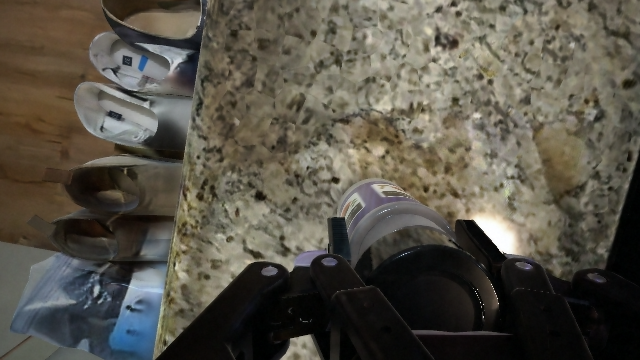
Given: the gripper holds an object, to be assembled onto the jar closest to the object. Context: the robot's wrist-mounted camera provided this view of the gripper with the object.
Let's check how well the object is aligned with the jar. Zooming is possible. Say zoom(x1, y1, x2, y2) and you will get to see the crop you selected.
zoom(260, 110, 510, 360)
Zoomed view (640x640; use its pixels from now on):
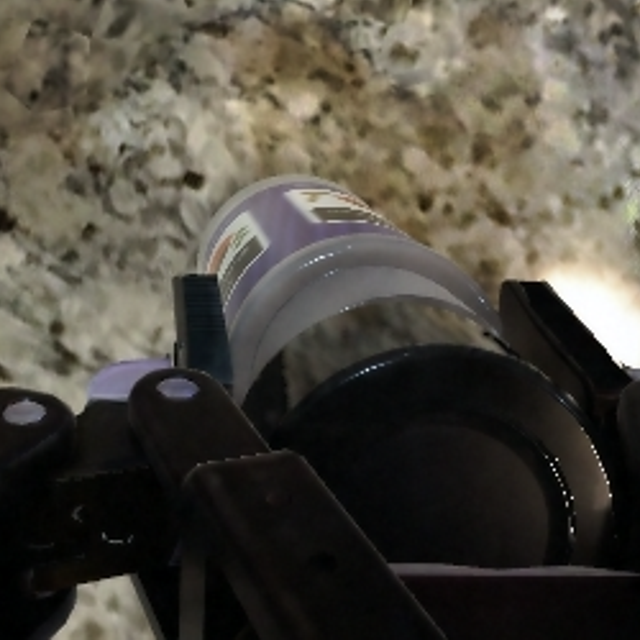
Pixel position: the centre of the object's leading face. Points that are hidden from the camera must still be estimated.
(391,461)
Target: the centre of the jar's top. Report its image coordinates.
(399,425)
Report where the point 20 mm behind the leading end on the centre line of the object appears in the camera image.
(432,526)
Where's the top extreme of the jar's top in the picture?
(404,293)
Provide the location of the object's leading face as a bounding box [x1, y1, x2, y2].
[229, 302, 553, 614]
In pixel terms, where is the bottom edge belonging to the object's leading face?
(387,614)
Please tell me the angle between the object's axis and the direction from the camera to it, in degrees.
25°
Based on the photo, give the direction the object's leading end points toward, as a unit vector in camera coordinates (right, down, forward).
[-0.01, -0.11, 0.99]
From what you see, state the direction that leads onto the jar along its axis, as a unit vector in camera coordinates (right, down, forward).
[-0.01, -0.13, 0.99]
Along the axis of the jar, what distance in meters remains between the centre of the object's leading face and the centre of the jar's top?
0.007 m
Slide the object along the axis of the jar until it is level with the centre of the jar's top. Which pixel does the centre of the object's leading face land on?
(380,442)
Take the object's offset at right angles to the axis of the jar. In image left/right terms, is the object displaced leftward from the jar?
Yes
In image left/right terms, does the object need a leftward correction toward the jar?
No
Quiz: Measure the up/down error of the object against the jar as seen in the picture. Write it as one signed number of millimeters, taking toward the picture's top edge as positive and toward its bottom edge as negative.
-3 mm
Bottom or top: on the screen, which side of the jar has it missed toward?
bottom
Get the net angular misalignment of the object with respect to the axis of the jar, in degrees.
1°
